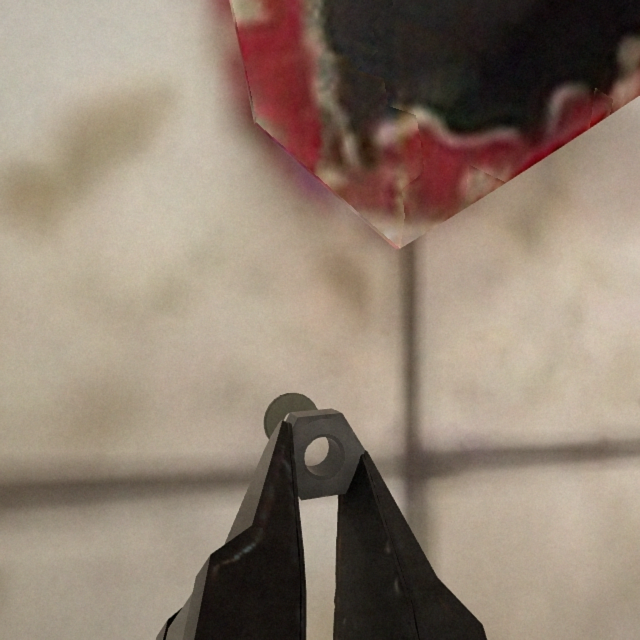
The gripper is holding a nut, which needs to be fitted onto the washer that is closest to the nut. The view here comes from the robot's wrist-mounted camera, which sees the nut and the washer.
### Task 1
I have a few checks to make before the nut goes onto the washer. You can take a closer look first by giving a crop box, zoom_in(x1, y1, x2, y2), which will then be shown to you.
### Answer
zoom_in(200, 350, 400, 550)
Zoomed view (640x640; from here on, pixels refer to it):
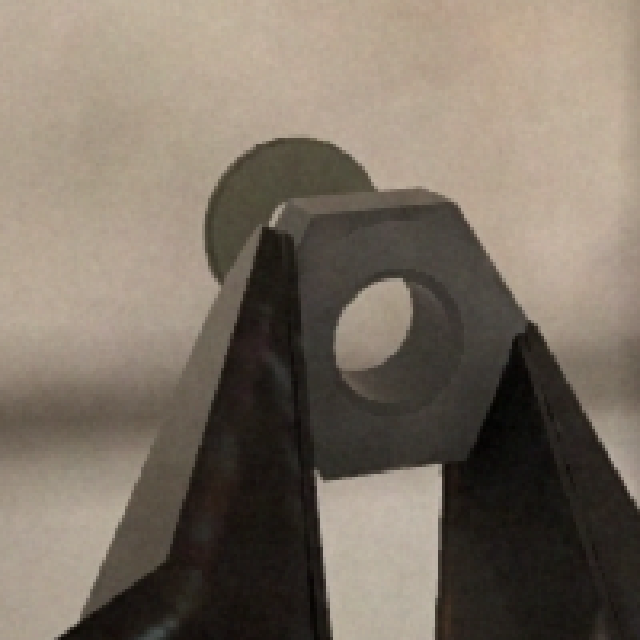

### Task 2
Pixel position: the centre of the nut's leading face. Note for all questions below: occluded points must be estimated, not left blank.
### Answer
(356, 311)

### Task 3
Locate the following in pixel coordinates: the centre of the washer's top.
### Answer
(299, 230)

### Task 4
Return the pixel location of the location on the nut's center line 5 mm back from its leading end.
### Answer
(380, 330)

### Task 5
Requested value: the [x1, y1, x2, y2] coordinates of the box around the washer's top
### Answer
[208, 136, 385, 325]

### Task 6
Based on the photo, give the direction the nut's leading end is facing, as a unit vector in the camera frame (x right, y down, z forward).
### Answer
[-0.30, 0.05, 0.95]

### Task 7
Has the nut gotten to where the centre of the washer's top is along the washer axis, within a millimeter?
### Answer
no

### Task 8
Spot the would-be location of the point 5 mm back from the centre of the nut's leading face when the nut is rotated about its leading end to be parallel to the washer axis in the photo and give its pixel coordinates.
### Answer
(384, 322)

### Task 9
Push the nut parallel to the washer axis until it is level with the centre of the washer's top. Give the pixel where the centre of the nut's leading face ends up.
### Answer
(222, 263)

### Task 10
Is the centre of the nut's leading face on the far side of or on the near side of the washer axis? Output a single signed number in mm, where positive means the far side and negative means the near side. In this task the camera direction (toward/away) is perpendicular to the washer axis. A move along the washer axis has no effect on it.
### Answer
-5.7

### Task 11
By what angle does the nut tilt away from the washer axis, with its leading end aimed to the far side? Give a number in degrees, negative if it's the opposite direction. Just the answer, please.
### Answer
2
